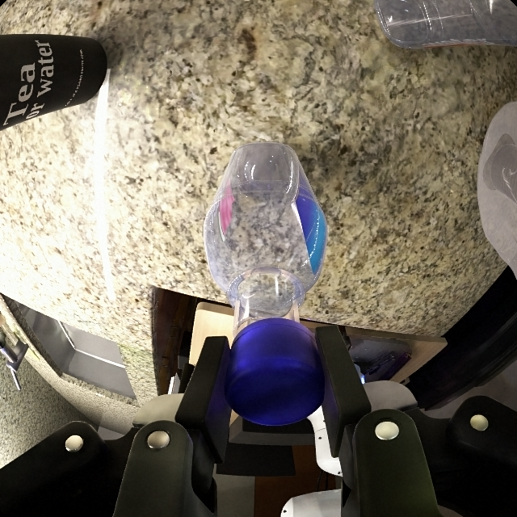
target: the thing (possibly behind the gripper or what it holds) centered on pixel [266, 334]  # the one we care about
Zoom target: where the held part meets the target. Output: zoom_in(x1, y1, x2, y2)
zoom_in(160, 280, 340, 460)
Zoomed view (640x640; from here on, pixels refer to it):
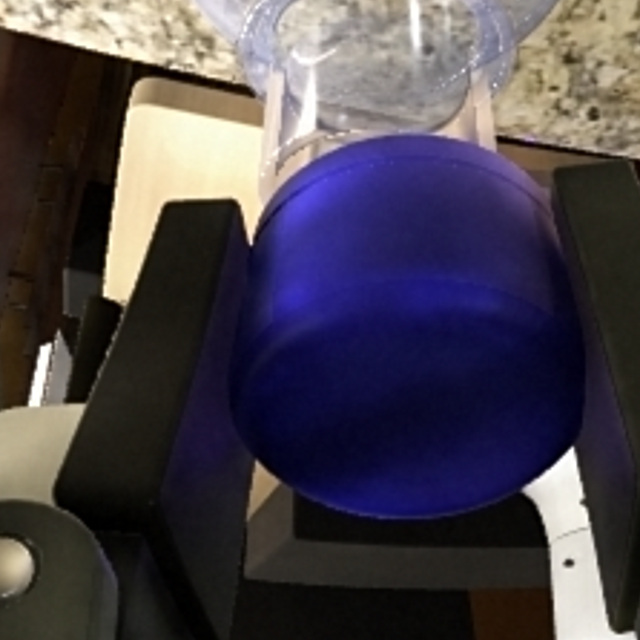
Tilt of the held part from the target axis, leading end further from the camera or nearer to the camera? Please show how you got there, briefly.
If it were straight, the held part would be seen about 61° from end-on
It's seen about 39° from end-on
Its back end leans 61 - 39 = 22° nearer to the camera, so its leading end points further from the camera
So: Further
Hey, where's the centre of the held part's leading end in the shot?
[407, 266]
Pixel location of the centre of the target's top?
[378, 194]
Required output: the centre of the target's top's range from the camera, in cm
9.3 cm
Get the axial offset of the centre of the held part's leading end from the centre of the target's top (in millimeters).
8.5
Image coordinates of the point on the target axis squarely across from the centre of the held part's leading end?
[378, 264]
